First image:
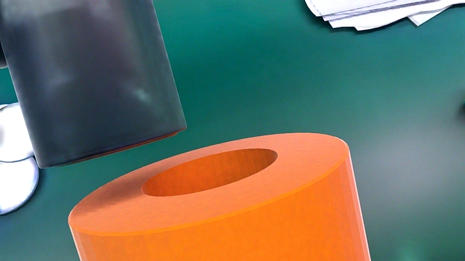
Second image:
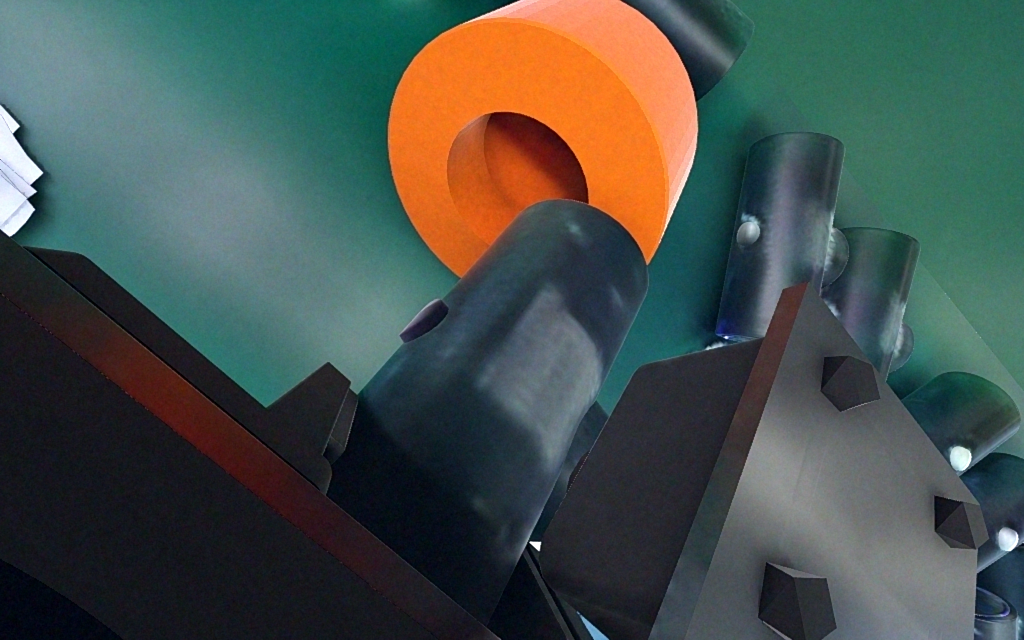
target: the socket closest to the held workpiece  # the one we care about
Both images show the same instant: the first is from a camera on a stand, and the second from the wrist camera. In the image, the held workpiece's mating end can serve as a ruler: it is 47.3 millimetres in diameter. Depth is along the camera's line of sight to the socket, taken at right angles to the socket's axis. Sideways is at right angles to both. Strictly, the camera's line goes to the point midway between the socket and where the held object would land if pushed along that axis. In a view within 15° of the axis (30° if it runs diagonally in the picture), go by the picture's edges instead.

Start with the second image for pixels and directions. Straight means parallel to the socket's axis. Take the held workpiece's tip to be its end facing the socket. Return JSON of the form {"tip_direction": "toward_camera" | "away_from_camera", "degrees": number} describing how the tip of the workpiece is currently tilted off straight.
{"tip_direction": "toward_camera", "degrees": 5}
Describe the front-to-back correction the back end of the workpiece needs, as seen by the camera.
Leaning toward the camera
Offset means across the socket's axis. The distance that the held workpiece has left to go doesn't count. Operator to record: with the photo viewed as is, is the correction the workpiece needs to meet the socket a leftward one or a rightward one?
Leftward
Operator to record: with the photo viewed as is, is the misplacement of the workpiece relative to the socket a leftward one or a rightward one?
Rightward
